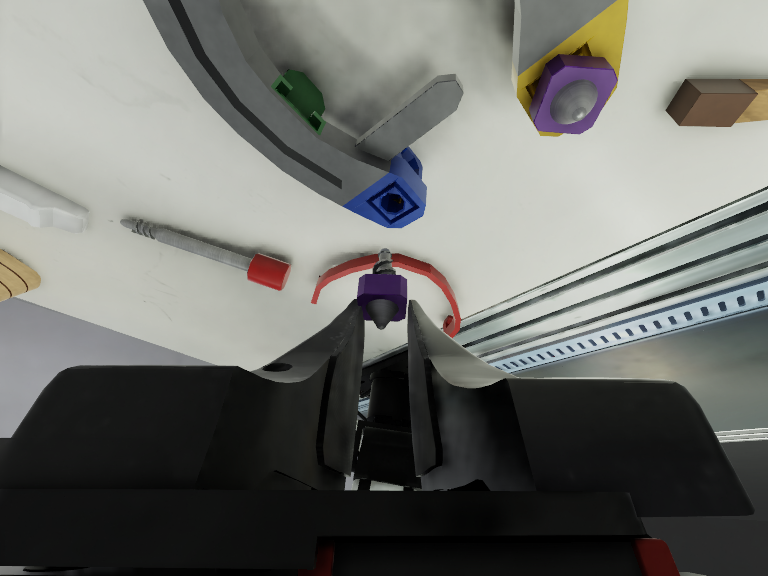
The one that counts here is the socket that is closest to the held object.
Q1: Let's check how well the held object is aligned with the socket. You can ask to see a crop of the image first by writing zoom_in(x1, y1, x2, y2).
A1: zoom_in(340, 150, 490, 300)
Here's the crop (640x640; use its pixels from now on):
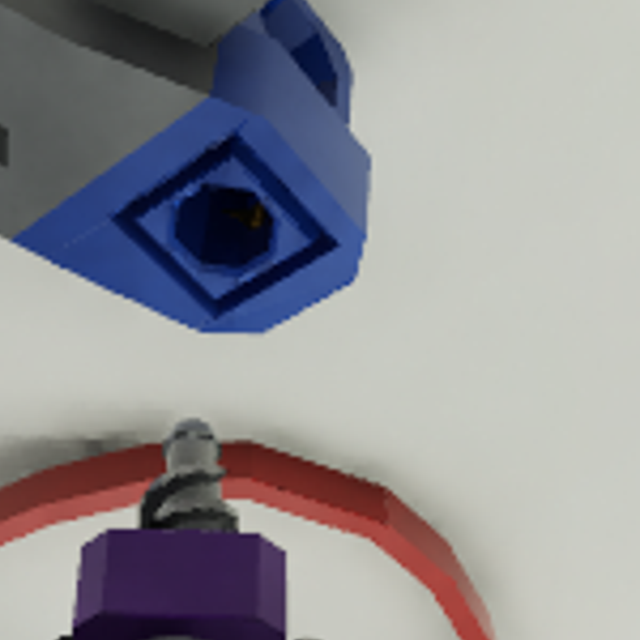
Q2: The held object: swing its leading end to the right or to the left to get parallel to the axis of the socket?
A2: right
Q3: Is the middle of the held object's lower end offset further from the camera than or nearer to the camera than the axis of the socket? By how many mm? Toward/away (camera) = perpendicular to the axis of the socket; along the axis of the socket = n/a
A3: further, 9.3 mm
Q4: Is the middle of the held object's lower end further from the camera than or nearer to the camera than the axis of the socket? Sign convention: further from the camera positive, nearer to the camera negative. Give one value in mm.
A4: 9.3
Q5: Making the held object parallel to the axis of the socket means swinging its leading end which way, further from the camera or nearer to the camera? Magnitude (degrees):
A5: nearer, 1°
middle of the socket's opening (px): (222, 231)
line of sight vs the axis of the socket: 39°
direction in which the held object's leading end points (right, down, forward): [0.04, -0.79, 0.61]
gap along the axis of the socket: 25.2 mm
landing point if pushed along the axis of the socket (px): (215, 289)
